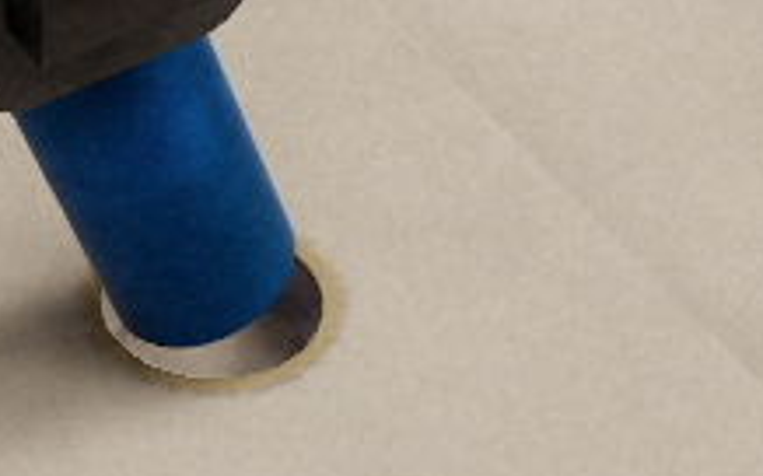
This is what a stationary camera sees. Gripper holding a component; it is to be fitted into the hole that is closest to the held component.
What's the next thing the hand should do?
Swing the component's tail end 19° right and 6° to the far side, pivoting on its bottom. Shift the component 2 mm to the far side. Then push it straight in.
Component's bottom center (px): (205,273)
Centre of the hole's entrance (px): (211,298)
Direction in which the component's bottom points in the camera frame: [0.35, 0.67, 0.66]
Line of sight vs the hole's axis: 47°
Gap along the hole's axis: 5 mm
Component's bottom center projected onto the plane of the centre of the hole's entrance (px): (204,318)
